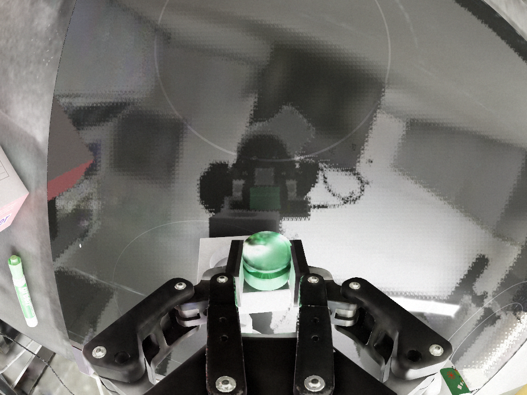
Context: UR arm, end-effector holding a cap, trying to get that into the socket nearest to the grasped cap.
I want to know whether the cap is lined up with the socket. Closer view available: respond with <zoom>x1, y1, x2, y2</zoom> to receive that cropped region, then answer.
<zoom>140, 170, 330, 360</zoom>
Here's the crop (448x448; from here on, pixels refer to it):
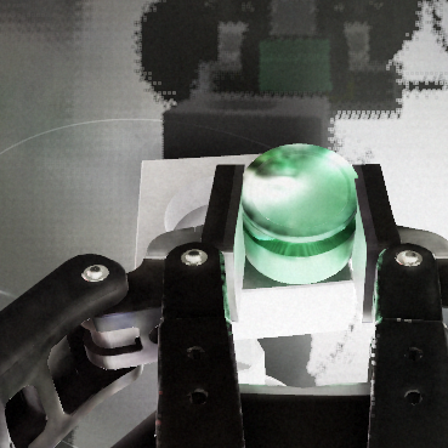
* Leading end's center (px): (298, 235)
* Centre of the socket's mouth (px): (220, 216)
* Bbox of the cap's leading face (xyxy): [240, 190, 356, 284]
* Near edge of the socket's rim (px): (220, 261)
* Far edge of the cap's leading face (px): (294, 190)
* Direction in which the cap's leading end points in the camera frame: [0.01, 0.77, 0.63]
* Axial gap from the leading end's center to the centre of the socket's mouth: 4.5 mm
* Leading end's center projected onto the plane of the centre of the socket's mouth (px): (298, 245)
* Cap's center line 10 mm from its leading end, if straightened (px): (299, 210)

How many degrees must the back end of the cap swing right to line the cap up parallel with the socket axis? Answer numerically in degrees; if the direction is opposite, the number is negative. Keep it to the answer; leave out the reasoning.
1

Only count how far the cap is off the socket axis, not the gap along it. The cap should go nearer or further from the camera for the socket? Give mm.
Further, 11.5 mm.

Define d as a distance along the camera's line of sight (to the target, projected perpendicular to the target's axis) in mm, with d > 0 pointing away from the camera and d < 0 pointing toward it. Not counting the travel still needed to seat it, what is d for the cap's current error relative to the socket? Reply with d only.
-11.5
